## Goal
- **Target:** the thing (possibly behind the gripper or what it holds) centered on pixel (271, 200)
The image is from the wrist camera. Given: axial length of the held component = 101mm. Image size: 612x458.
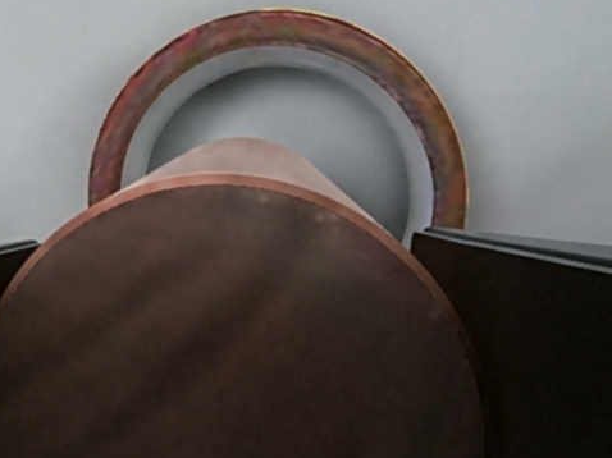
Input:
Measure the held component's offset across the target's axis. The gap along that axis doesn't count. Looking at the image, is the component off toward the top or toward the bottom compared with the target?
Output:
It's off toward the bottom of the image.
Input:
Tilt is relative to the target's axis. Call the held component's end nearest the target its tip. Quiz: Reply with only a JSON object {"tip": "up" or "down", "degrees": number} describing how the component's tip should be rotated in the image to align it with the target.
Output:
{"tip": "down", "degrees": 4}
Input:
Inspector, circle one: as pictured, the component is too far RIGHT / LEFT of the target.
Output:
Left
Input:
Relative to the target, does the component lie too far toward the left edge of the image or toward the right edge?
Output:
It lies too far toward the left edge.
